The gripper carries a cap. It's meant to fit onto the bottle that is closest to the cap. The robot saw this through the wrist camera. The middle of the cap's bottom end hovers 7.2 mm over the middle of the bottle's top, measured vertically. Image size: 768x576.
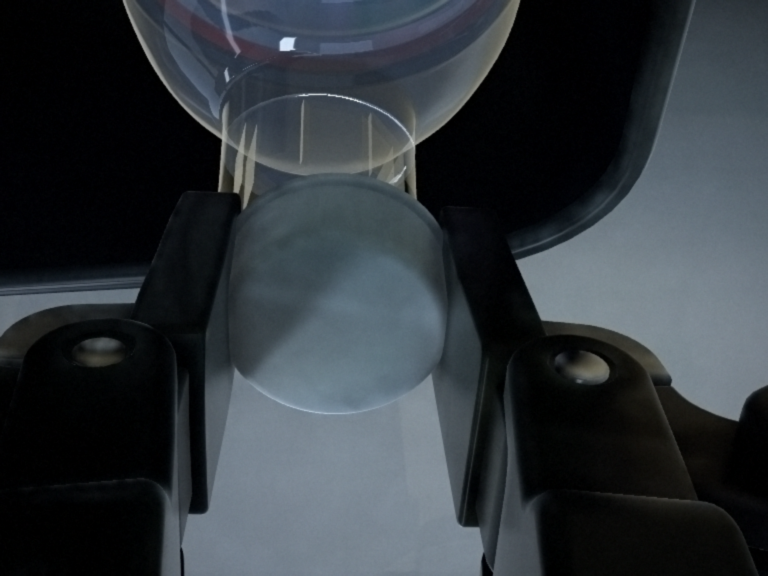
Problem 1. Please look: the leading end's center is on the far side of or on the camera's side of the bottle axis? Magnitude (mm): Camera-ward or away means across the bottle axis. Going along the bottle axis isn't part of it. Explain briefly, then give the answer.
Leading end at (336, 273), bottle at (317, 211)
Gap along the axis ≈ 7.2 mm
Pushed straight on, it lands at (336, 224)
Its miss has a component of 12.8 px away from the camera
Scale that way ≈ 4.2 px/mm
Offset = 12.8 / 4.2 = 3.0 mm
Answer: far side, 3.0 mm
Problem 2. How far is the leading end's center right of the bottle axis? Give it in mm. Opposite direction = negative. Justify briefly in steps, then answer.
Leading end at (336, 273), bottle at (317, 211)
Gap along the axis ≈ 7.2 mm
Pushed straight on, it lands at (336, 224)
Its miss has a component of 19.2 px right
Scale that way ≈ 7.79 px/mm
Offset = 19.2 / 7.79 = 2.5 mm
Answer: 2.5
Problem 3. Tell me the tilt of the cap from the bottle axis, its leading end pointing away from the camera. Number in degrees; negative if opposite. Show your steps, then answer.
If it were straight, the cap would be seen about 61° from end-on
It's seen about 35° from end-on
Its tail end leans 61 - 35 = 26° towards the camera, so its leading end points away from the camera
Answer: 26
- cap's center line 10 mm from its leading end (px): (335, 322)
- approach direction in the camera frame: [-0.02, -0.88, 0.47]
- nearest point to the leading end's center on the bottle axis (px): (316, 260)
